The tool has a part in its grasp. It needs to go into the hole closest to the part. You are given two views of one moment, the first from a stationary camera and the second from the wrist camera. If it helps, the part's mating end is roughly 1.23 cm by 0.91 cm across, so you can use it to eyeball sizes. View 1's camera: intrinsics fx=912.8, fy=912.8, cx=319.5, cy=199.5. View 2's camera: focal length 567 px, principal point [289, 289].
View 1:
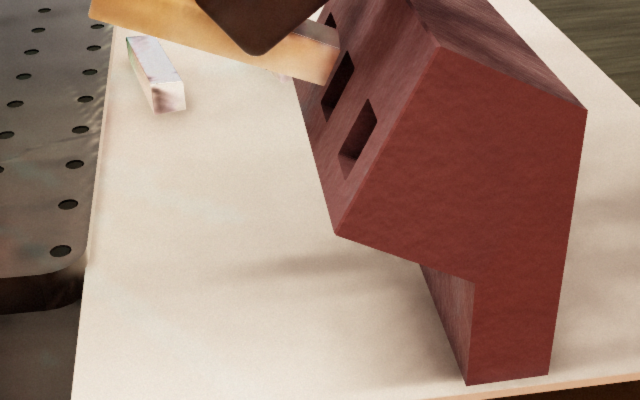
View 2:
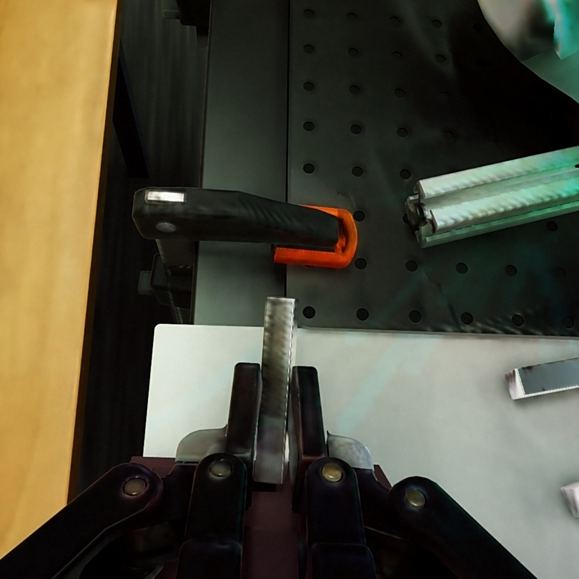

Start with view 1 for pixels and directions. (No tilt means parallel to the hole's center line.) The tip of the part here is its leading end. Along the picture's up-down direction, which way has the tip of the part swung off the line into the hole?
Upward
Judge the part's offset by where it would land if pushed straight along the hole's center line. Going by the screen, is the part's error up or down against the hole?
The error is up on the screen.
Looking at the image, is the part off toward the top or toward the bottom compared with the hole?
It's off toward the top of the image.
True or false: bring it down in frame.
True
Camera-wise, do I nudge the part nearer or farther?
nearer
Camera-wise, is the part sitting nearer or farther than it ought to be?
farther
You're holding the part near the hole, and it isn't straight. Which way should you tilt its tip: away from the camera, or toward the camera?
away
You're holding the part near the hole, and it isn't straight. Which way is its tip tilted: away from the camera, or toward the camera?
toward
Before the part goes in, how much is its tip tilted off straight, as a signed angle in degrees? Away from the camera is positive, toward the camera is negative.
-2°
